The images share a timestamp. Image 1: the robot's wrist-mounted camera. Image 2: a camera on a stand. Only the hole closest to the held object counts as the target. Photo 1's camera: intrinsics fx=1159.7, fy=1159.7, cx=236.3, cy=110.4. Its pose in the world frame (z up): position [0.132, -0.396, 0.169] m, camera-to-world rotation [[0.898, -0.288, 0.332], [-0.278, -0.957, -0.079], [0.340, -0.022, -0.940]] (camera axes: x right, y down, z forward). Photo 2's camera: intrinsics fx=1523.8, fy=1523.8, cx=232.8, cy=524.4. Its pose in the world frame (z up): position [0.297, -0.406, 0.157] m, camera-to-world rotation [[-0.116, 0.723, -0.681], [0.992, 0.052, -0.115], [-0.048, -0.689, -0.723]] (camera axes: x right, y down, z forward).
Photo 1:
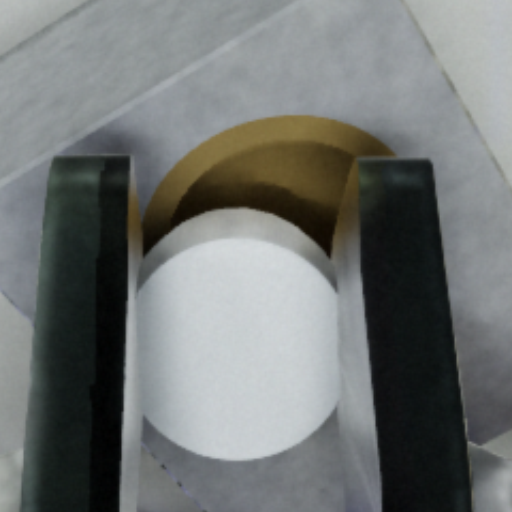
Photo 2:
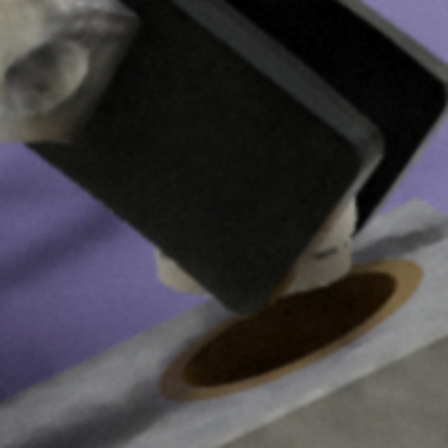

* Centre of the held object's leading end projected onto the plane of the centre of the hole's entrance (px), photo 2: (275, 315)
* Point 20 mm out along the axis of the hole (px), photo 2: (206, 151)
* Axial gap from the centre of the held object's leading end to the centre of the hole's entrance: 5.5 mm
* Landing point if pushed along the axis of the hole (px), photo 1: (229, 274)
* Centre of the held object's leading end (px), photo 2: (254, 270)
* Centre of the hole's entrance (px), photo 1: (282, 241)
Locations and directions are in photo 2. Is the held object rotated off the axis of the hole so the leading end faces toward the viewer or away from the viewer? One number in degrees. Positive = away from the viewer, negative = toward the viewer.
+3
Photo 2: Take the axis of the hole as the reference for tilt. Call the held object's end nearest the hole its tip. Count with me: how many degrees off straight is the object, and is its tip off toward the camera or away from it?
3 degrees, away from the camera.
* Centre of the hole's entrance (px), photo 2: (287, 327)
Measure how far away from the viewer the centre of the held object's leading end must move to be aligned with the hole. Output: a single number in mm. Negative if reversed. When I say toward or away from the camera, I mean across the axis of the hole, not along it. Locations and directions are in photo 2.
-6.7
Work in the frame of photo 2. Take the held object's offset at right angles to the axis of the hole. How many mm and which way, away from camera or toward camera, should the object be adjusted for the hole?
6.7 mm toward the camera.
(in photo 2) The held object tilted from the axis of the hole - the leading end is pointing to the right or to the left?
Left
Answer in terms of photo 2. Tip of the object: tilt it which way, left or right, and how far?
21° to the right
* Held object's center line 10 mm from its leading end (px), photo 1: (236, 338)
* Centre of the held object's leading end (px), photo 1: (236, 306)
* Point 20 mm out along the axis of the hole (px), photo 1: (319, 367)
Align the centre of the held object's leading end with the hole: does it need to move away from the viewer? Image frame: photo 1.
No
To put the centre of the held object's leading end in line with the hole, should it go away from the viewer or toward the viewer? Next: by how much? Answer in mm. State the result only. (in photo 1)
2.5 mm toward
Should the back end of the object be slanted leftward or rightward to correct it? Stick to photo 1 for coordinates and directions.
It should be slanted rightward.
